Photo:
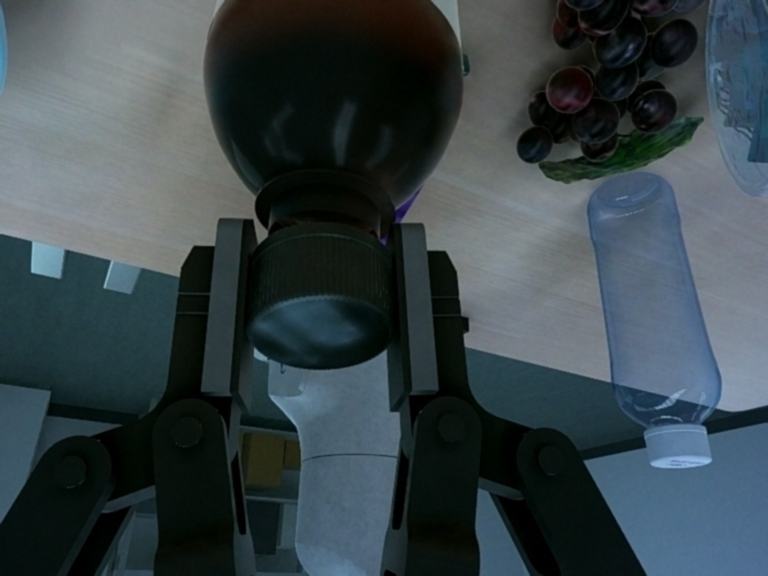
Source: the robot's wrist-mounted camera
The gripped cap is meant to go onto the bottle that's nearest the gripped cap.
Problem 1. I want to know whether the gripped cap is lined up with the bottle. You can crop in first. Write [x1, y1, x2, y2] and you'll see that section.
[160, 40, 470, 350]
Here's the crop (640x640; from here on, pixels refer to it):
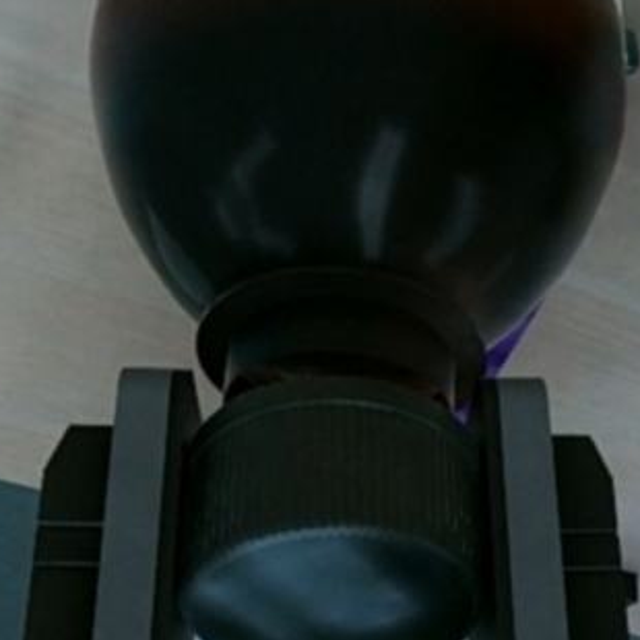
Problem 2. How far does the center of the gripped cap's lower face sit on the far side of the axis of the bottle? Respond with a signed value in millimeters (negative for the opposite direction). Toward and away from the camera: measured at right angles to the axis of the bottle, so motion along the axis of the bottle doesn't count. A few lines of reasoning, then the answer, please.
Leading end at [335, 472], bottle at [342, 363]
Gap along the axis ≈ 13.5 mm
Pushed straight on, it lands at [343, 364]
Its miss has a component of 1.0 px to the far side
Scale that way ≈ 5.0 px/mm
Offset = 1.0 / 5.0 = 0.2 mm
So: +0.2
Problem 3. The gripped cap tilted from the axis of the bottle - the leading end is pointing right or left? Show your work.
Leading end at [335, 472]
10 mm back along its center line: [335, 551]
If it were straight, that would be at [329, 558]
The difference has a component of 5.3 px right
At about 9.91 px/mm, that's 5.3 / 9.91 = 0.5 mm
Its tail end leans asin(0.5 / 10) = 3° that way, so its leading end points left
So: left
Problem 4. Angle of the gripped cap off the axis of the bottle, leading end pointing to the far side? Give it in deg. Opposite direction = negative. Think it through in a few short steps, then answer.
If it were straight, the gripped cap would be seen about 62° from end-on
It's seen about 53° from end-on
Its tail end leans 62 - 53 = 9° to the near side, so its leading end points to the far side
So: +9
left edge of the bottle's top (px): [194, 351]
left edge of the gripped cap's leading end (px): [187, 467]
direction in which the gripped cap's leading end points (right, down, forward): [-0.06, -0.82, 0.58]
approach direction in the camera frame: [0.02, -0.89, 0.45]
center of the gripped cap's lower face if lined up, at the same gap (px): [334, 471]
